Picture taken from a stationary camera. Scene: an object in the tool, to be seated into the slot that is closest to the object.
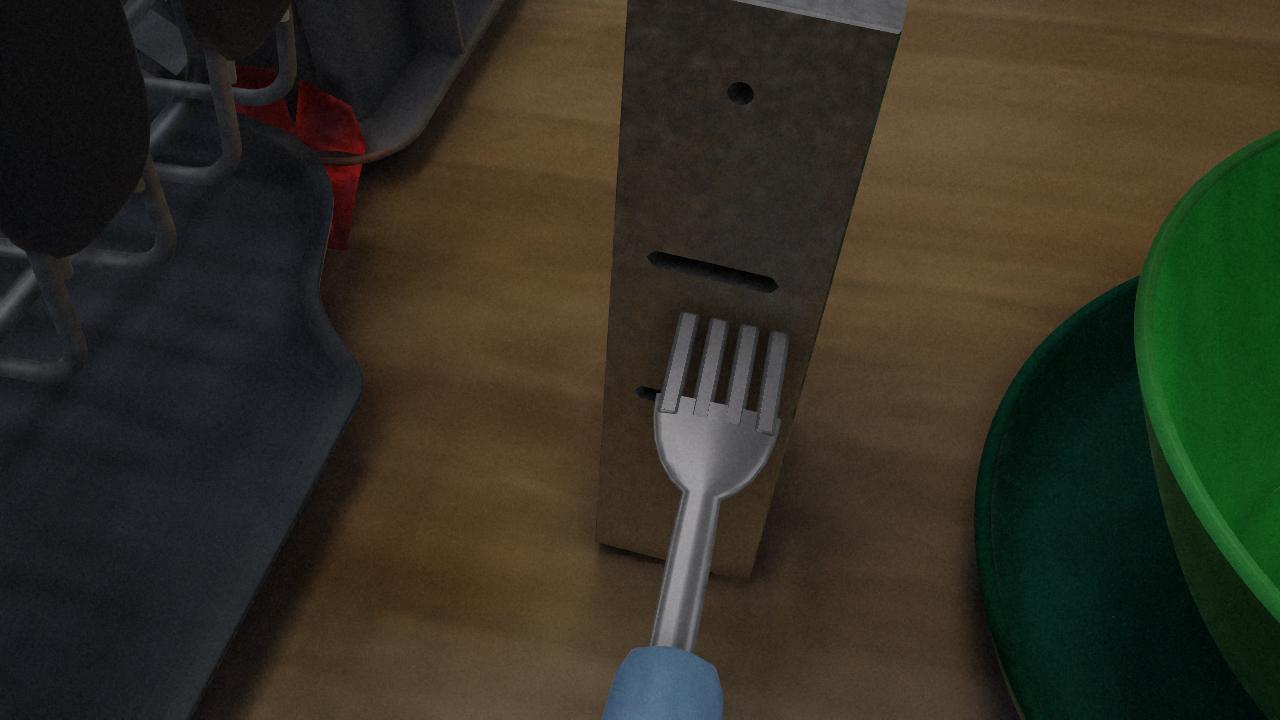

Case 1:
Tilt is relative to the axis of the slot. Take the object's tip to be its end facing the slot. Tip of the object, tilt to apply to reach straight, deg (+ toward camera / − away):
-2.1°
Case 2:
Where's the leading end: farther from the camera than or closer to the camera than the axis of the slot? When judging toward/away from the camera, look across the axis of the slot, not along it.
Farther
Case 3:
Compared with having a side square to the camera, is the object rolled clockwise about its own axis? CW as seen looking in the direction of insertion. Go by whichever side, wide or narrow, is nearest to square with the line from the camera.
Yes
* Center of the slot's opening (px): (712, 271)
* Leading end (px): (734, 323)
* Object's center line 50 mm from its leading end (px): (679, 612)
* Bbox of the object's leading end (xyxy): [680, 309, 790, 338]
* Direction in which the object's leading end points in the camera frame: [0.19, -0.77, 0.60]
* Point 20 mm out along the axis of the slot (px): (681, 368)
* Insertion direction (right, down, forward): [0.26, -0.73, 0.63]
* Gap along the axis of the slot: 1.4 mm
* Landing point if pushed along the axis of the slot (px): (736, 317)
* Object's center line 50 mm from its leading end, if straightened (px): (656, 598)
